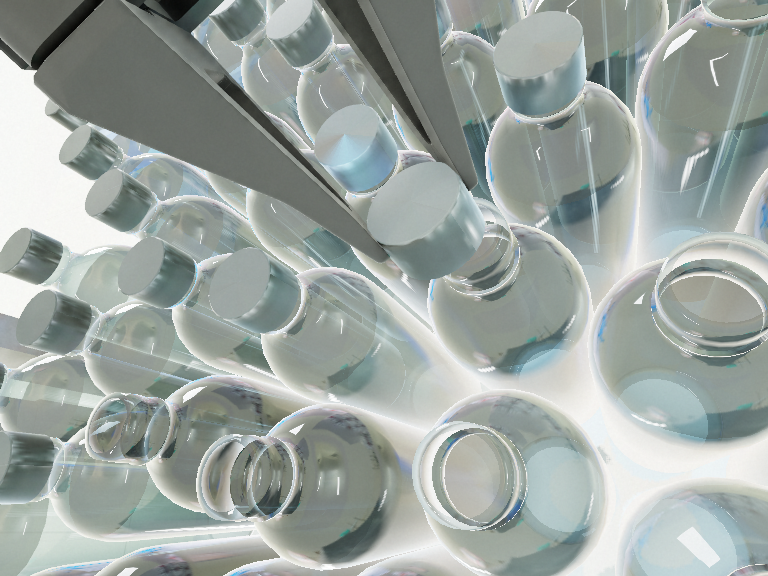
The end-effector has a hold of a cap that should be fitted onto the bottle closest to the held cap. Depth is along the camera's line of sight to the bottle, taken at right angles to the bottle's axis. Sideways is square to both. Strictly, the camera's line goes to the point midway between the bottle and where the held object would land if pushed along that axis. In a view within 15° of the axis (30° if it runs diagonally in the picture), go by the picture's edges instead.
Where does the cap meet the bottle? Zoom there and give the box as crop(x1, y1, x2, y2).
crop(330, 130, 540, 340)
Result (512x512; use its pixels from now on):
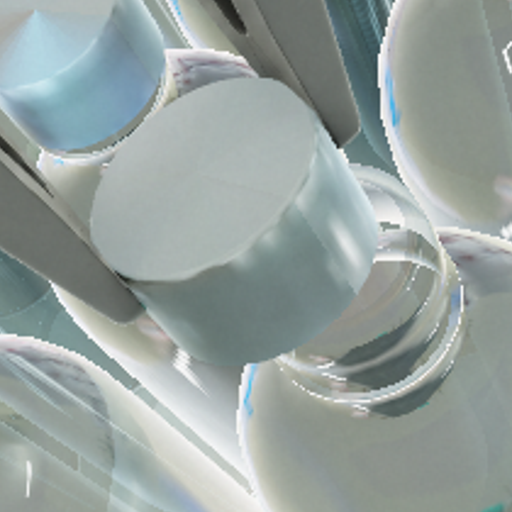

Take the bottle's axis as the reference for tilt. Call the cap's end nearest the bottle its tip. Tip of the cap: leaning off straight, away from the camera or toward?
Toward

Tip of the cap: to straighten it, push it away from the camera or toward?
Away

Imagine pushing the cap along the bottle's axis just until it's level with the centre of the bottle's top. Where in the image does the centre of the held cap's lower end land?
[280, 287]

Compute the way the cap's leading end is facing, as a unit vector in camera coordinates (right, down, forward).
[0.52, 0.50, 0.69]

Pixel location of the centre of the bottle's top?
[324, 250]

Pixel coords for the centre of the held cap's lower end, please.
[264, 264]

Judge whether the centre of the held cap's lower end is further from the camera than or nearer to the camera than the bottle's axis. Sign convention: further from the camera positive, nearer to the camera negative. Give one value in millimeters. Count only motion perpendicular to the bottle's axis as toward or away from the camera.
-1.0

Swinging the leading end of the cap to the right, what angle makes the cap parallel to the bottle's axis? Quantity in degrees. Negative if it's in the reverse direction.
-1

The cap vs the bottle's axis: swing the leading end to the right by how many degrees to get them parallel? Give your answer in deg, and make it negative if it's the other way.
-1

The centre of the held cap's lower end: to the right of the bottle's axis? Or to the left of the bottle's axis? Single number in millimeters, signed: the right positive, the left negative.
-6.9

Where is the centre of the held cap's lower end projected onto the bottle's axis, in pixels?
[310, 225]

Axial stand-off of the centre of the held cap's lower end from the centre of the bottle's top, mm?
6.0 mm
